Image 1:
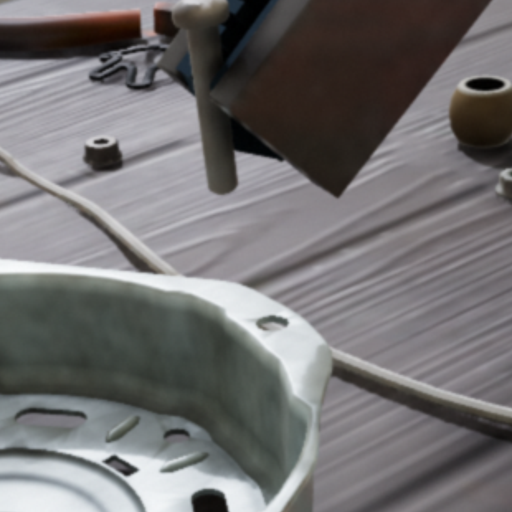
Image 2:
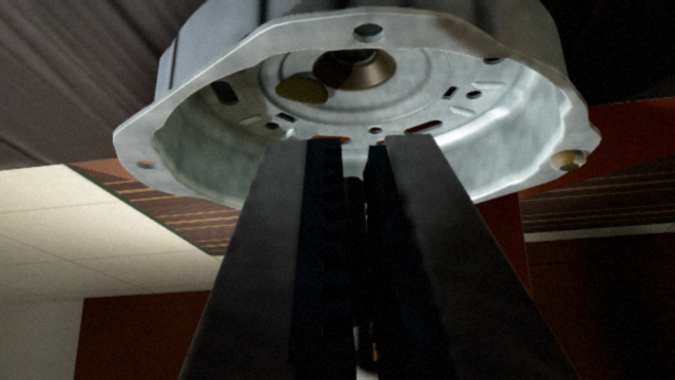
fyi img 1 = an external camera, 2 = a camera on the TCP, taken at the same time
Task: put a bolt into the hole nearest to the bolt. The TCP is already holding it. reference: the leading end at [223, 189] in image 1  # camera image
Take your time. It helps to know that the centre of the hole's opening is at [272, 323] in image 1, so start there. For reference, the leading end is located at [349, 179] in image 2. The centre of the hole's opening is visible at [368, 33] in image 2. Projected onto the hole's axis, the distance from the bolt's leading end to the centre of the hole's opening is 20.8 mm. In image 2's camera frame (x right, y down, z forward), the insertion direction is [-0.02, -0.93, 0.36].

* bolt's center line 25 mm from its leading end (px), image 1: [201, 17]
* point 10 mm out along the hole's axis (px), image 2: [371, 93]
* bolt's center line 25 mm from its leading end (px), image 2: [358, 363]
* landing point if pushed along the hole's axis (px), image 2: [345, 53]
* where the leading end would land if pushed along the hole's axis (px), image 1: [229, 323]

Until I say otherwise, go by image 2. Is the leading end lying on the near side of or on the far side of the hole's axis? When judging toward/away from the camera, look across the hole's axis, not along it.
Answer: far side

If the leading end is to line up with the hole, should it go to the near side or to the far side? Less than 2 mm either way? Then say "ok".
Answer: near side

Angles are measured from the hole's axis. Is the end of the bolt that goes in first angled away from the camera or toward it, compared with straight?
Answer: toward

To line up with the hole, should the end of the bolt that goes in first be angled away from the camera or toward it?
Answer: away

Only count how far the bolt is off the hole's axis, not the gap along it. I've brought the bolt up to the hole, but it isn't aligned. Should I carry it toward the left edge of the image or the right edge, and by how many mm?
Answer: The right edge, 4 mm

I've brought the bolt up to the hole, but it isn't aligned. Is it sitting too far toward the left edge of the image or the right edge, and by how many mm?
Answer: The left edge, 4 mm

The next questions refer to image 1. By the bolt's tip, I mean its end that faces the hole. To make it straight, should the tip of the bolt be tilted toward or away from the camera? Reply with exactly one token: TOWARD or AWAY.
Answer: TOWARD

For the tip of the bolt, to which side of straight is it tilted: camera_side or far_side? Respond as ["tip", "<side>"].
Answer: ["tip", "far_side"]
